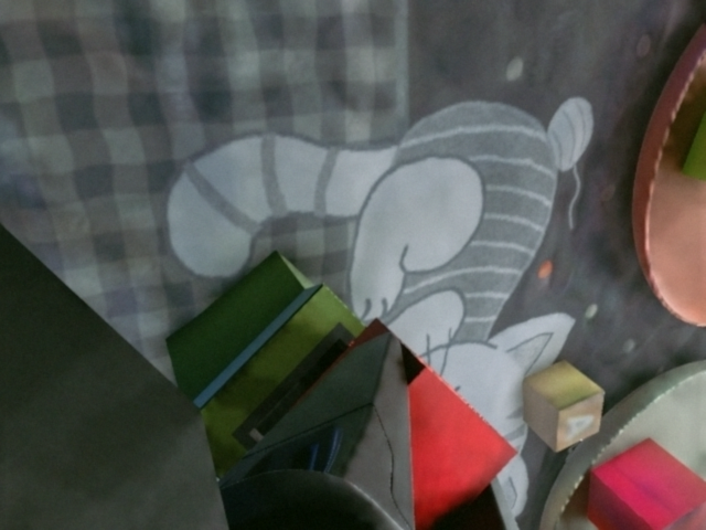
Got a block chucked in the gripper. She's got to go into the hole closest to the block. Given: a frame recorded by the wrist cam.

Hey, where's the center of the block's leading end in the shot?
(374, 399)
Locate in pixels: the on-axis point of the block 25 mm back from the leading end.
(413, 454)
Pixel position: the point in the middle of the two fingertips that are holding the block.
(411, 392)
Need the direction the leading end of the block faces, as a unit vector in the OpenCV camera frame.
[-0.28, -0.23, 0.93]
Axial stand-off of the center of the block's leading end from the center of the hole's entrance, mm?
10 mm
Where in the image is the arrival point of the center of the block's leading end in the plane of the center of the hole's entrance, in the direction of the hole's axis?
(365, 393)
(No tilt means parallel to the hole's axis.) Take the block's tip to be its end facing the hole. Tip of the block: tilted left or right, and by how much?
Left by 4.5°
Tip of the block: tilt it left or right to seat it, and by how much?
Right by 4.5°
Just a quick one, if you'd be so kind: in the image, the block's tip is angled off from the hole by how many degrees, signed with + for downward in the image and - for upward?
-17.7°
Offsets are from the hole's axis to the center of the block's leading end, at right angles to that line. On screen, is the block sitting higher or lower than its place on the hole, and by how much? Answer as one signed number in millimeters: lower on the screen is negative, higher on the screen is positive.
+9 mm
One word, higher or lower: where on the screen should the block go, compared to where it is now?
lower
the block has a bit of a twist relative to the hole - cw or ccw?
ccw
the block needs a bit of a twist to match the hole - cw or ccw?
cw
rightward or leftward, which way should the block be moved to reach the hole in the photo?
leftward
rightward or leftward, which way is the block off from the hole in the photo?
rightward
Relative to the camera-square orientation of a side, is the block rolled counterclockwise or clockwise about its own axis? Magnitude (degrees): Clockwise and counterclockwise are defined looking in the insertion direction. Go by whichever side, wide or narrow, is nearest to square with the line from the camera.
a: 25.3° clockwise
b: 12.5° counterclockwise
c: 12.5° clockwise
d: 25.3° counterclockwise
b
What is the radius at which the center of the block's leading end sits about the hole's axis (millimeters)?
11 mm
